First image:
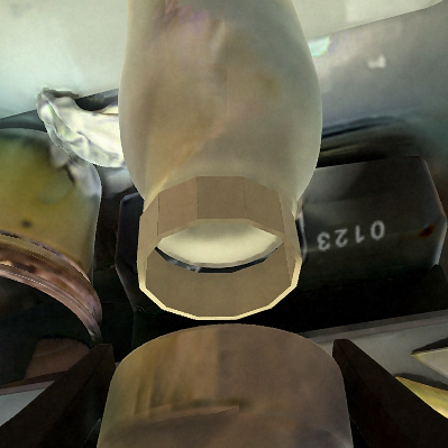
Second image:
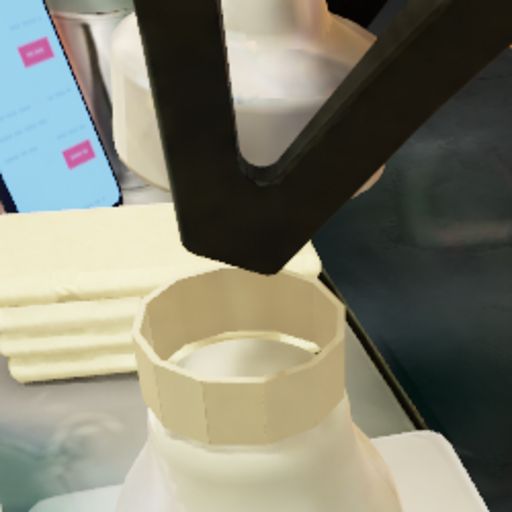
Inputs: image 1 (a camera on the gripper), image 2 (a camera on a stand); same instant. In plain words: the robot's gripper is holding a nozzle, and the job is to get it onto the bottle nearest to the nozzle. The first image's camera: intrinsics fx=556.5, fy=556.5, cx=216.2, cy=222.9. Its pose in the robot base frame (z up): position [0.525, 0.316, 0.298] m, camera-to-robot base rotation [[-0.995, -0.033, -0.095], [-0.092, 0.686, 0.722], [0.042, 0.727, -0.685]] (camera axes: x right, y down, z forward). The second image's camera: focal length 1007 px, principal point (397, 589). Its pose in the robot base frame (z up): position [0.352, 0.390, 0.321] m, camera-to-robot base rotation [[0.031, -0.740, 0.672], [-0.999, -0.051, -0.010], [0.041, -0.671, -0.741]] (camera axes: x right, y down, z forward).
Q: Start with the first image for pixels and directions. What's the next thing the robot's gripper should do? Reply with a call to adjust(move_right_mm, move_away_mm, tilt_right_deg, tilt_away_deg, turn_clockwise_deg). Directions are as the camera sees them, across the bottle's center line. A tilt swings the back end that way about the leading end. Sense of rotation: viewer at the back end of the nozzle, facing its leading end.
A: adjust(-0.1, 3.9, 1, 5, 0)
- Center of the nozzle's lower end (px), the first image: (225, 386)
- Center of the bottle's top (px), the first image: (219, 274)
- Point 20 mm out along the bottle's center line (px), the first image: (223, 349)
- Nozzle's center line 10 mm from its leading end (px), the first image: (227, 435)
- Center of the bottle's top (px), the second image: (240, 319)
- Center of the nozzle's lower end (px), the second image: (250, 154)
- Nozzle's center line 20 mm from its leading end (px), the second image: (254, 18)
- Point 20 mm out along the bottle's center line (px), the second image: (231, 215)
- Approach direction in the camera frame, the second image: [-0.04, 0.67, 0.74]
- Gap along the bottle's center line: 3.03 cm
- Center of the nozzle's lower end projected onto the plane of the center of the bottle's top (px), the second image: (261, 318)
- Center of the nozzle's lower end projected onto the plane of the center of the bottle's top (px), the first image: (218, 264)
